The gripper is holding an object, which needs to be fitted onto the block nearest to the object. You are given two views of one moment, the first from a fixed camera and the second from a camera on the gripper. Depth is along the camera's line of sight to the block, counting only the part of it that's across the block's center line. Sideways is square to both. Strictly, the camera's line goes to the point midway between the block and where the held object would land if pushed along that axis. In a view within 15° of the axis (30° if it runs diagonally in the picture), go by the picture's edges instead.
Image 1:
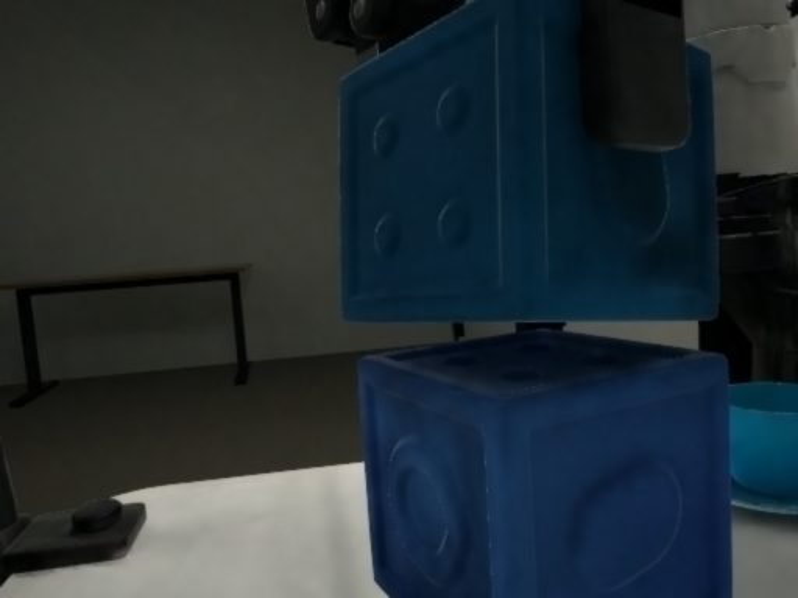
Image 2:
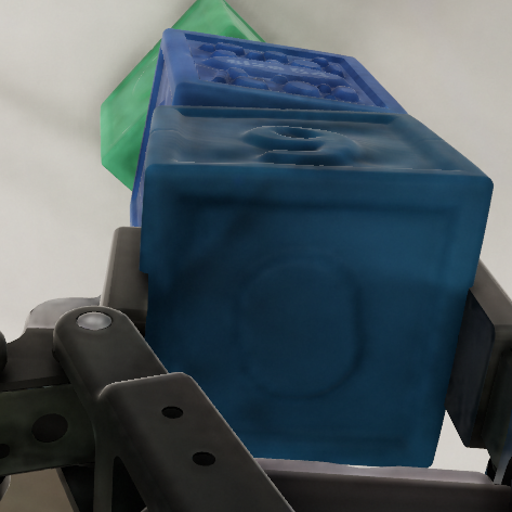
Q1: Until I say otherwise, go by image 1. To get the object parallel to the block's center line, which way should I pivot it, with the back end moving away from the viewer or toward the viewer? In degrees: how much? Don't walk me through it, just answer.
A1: toward, 8°
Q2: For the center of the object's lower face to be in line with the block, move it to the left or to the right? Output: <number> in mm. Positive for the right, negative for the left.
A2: 0.9
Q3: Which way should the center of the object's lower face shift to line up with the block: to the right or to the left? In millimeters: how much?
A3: right, 0.9 mm
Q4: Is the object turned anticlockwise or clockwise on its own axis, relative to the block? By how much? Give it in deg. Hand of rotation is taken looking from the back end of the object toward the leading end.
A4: anticlockwise, 8°
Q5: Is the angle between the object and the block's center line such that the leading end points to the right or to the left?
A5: left
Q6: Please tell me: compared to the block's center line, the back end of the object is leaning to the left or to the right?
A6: right
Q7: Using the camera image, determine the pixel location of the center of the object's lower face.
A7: [521, 322]
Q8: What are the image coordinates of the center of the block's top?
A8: [527, 354]
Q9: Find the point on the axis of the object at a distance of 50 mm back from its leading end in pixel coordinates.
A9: [517, 81]
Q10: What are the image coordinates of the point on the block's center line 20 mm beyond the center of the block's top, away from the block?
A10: [522, 257]
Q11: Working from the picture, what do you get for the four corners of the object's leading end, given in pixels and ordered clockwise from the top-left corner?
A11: [338, 323], [518, 322], [723, 321], [525, 323]
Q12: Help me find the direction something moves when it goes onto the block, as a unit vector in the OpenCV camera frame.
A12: [0.07, 0.99, 0.10]
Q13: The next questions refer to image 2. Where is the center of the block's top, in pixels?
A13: [267, 214]
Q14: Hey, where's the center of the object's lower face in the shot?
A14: [268, 229]
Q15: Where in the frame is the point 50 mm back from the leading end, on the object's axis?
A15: [297, 319]
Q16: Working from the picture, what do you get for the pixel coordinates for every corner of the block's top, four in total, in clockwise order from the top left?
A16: [176, 82], [419, 120], [345, 327], [132, 298]
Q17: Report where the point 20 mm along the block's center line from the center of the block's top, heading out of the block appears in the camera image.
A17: [282, 254]
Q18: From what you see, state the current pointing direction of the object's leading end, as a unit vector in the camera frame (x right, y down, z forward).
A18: [0.08, -0.40, 0.91]
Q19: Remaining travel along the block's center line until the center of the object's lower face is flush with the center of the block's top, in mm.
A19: 6.6 mm
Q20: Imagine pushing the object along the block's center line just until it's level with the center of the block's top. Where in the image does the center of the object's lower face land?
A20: [263, 216]
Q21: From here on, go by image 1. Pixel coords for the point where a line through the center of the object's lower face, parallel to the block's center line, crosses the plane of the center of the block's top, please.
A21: [522, 354]
